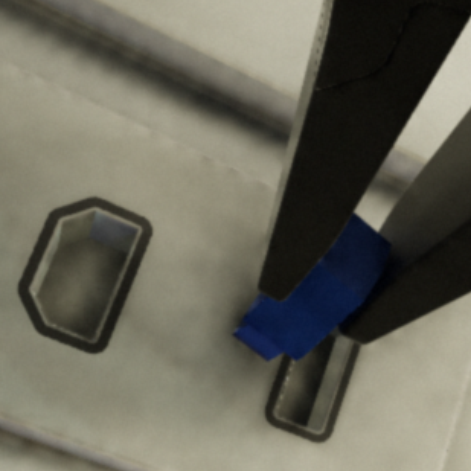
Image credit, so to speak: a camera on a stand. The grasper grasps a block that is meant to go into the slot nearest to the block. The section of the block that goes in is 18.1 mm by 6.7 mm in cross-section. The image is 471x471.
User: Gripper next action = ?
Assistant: Swing the block's back end 8° left, pivoting on its leading end. Turn it 14° counterclockwise, as seen from its back end. Move the block 6.9 mm right and 8.6 mm down in the image. Then guide it straight in.
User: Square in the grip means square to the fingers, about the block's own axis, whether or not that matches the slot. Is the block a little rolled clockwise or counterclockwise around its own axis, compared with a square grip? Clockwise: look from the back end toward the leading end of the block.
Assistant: Clockwise
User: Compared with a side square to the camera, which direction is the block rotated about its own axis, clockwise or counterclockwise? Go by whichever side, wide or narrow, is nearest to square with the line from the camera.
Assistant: Counterclockwise
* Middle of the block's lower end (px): [280, 303]
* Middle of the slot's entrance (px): [317, 366]
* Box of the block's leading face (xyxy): [231, 246, 325, 362]
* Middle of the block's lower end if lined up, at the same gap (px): [322, 362]
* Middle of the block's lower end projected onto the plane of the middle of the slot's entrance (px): [275, 308]
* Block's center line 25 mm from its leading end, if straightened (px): [328, 250]
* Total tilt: 8°
